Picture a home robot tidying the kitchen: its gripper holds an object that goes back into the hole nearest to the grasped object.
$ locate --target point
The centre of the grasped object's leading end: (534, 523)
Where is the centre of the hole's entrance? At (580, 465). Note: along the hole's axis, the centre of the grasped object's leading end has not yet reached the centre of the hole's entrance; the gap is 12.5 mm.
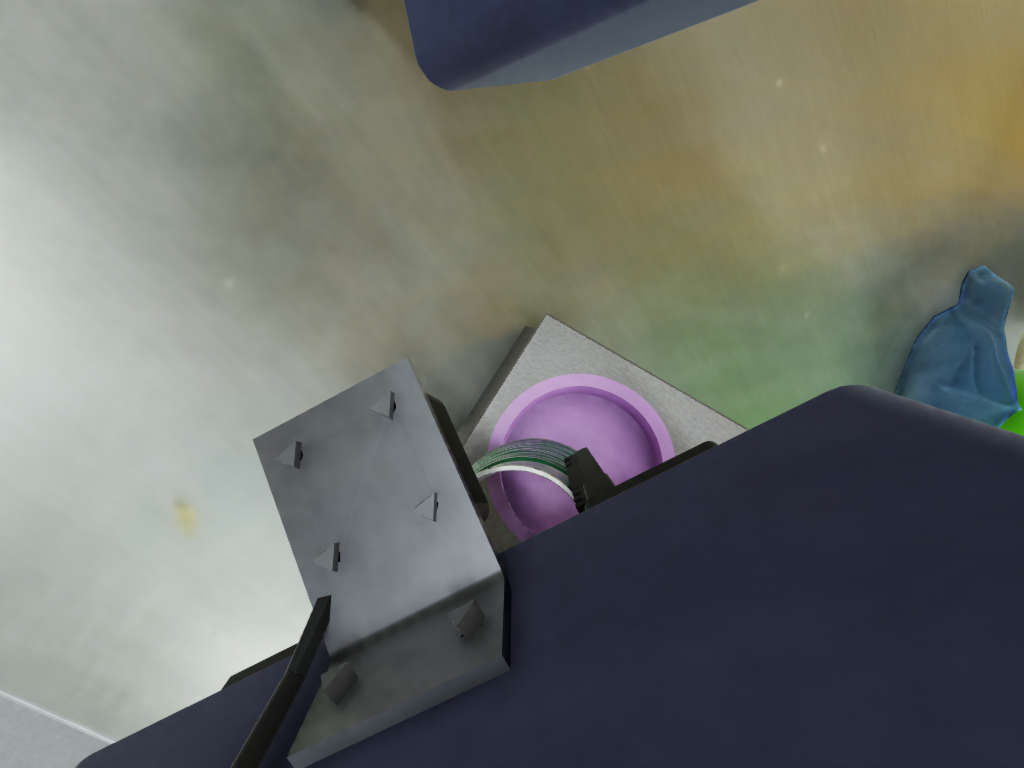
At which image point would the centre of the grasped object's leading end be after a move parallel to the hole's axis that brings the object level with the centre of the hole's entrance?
(534, 522)
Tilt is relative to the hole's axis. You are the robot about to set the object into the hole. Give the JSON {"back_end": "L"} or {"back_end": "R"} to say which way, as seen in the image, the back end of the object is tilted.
{"back_end": "L"}
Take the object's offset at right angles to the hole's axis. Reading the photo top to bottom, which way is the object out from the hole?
Toward the bottom
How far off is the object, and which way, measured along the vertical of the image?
20 mm toward the bottom
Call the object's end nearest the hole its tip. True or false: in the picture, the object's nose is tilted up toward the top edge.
True
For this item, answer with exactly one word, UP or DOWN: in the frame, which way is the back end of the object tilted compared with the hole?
DOWN
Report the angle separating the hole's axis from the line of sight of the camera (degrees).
6.3
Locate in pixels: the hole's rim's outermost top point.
(579, 386)
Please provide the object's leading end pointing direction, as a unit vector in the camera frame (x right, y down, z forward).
[0.14, 0.10, 0.99]
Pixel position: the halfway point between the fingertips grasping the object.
(510, 515)
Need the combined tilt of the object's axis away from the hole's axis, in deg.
8.5
